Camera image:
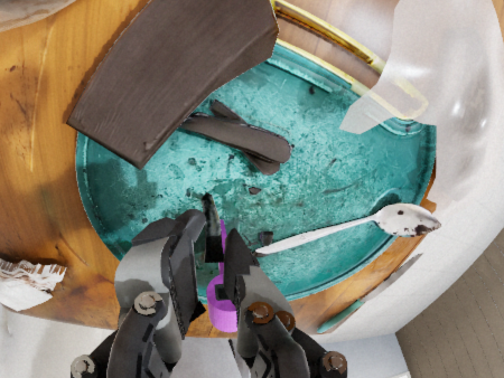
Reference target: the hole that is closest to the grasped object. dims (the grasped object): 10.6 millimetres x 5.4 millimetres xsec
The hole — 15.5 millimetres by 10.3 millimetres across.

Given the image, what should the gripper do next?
Swing the grasped object's rear end 7° nearer to the camera, pivoting on its leading end. Roll it 3° anticlockwise, as seen from its rear end. Move the grasped object 8.7 mm to the right and 1.9 mm further from the camera. Then push it straight in.
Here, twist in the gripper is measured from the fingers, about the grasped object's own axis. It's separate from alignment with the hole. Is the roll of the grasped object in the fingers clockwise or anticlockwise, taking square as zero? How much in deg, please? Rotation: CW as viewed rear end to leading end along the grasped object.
Anticlockwise, 1°
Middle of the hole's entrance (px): [229, 291]
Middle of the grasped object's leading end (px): [214, 260]
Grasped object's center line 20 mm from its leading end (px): [211, 230]
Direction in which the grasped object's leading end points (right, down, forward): [0.05, 0.78, 0.62]
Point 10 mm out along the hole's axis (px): [230, 282]
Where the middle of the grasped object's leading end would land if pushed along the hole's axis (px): [216, 294]
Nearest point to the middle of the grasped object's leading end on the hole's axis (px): [230, 257]
